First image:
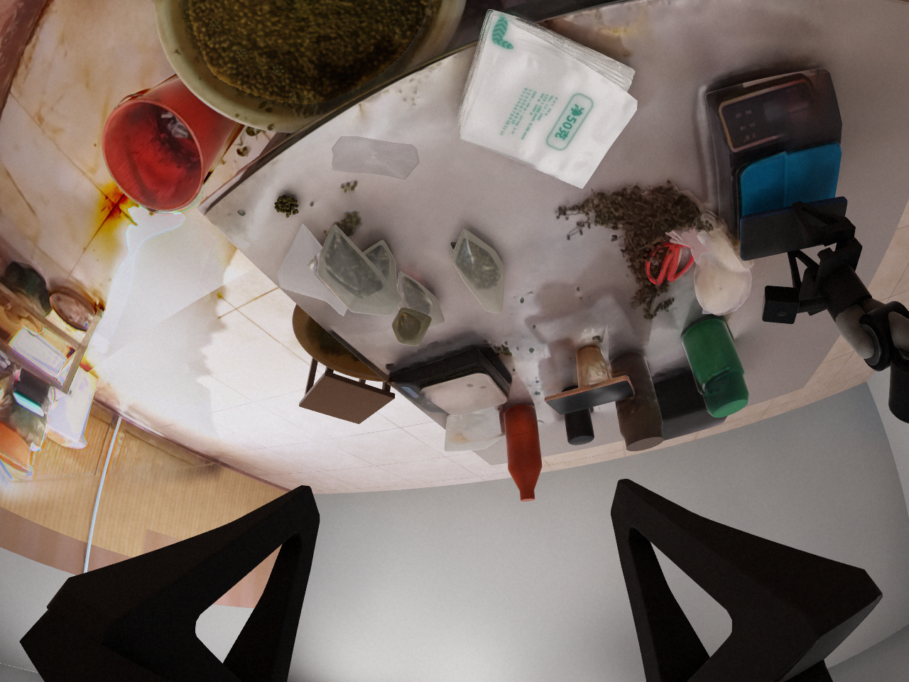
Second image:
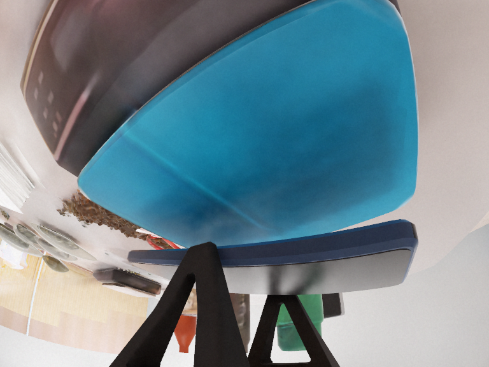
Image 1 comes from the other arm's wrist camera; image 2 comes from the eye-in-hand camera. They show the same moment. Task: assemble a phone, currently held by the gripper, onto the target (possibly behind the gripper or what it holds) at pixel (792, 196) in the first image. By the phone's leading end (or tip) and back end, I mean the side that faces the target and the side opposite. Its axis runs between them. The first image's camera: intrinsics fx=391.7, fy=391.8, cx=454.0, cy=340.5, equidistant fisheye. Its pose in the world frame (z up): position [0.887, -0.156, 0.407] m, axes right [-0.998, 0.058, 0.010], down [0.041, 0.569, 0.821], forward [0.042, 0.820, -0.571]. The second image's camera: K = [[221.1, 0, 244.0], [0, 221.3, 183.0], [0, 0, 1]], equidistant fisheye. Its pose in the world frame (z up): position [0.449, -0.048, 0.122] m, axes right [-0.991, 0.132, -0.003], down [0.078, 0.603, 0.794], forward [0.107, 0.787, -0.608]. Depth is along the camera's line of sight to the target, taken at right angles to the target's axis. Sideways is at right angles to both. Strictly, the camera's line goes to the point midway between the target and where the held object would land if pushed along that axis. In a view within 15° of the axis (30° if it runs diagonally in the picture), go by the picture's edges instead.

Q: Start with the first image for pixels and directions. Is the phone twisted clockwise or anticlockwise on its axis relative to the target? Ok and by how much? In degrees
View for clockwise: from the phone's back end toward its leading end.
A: 0 degrees
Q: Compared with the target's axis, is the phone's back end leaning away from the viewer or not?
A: No
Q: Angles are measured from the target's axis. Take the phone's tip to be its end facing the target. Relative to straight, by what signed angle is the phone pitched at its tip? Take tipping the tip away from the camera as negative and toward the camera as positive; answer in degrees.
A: -7°
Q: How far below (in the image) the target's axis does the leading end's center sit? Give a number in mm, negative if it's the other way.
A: 26
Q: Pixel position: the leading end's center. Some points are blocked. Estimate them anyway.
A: (793, 226)
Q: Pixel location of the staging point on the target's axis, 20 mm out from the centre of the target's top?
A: (800, 206)
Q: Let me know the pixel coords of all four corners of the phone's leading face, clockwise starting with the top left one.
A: (739, 215), (845, 194), (837, 237), (739, 257)
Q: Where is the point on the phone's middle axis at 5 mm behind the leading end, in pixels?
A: (794, 228)
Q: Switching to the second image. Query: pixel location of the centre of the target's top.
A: (252, 200)
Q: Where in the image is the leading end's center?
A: (250, 268)
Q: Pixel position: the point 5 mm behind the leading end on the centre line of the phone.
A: (249, 277)
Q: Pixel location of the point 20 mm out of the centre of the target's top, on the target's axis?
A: (253, 235)
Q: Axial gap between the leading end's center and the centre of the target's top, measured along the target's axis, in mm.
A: 29 mm
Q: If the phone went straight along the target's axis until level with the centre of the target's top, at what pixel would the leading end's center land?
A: (250, 224)
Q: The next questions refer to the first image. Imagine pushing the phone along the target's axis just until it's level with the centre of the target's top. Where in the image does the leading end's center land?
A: (782, 212)
